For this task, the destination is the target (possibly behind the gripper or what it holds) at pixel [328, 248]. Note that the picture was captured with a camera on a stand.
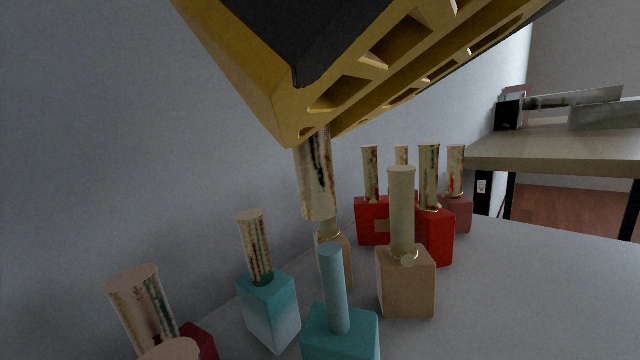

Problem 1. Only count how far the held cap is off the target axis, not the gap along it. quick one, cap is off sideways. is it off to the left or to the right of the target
to the left
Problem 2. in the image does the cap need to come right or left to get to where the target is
right
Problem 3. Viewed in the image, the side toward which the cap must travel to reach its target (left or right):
Right
